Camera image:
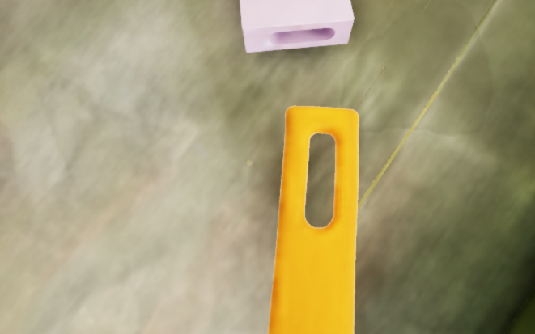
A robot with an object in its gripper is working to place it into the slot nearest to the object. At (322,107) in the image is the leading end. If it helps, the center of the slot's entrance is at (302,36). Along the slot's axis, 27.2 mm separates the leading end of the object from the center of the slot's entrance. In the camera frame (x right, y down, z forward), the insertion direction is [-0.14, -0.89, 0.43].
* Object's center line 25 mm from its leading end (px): (318,195)
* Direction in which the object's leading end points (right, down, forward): [0.05, -0.90, 0.43]
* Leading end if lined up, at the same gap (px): (313,113)
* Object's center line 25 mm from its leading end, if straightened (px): (336,194)
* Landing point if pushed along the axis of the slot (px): (310,29)
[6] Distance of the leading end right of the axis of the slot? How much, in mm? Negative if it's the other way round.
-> 2.9
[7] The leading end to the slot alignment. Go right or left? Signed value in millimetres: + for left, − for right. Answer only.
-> 2.9
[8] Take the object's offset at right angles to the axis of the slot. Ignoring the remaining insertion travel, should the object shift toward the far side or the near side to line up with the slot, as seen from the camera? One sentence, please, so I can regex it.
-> It should shift toward the far side.
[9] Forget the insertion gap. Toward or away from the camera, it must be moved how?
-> Away from the camera
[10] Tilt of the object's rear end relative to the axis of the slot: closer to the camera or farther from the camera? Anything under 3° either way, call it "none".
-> none
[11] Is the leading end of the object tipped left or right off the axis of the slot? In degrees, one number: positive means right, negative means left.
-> 11
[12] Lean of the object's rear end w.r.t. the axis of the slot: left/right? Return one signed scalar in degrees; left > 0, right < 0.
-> 11
